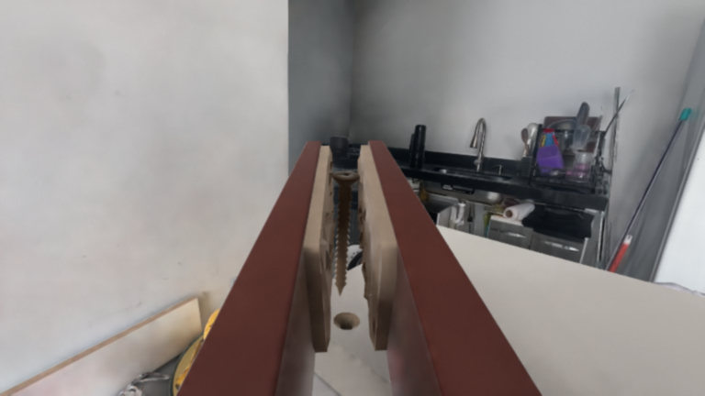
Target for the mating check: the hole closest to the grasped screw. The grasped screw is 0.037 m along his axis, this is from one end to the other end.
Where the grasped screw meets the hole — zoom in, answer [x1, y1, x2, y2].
[270, 220, 440, 390]
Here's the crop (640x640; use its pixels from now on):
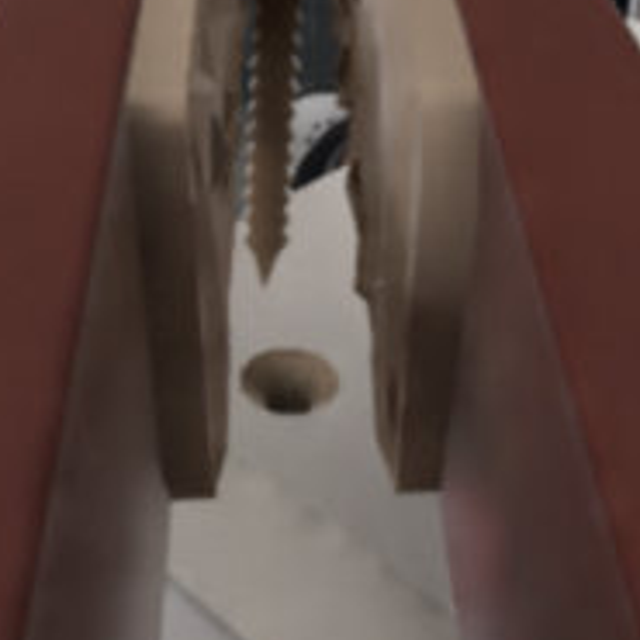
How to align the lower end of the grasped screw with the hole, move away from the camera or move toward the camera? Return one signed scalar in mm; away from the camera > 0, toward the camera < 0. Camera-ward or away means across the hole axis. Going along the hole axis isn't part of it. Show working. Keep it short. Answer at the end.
Bottom at (263, 289), hole at (289, 379)
Gap along the axis ≈ 6.6 mm
Pushed straight in, it lands at (260, 364)
Its miss has a component of 14.4 px away from the camera
Scale that way ≈ 8.58 px/mm
Offset = 14.4 / 8.58 = 1.7 mm
So: -1.7
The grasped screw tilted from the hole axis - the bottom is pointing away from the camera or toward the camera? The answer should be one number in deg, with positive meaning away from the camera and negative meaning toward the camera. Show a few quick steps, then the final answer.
Bottom at (263, 289)
20 mm back along its center line: (275, 56)
If it were straight, that would be at (275, 45)
The difference has a component of 9.9 px toward the camera
At about 5.13 px/mm, that's 9.9 / 5.13 = 1.9 mm
Its tail end leans asin(1.9 / 20) = 5° that way, so its bottom points away from the camera
So: +5
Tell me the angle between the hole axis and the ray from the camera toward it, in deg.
52
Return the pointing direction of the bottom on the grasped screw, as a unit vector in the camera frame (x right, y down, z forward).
[-0.06, 0.94, 0.33]
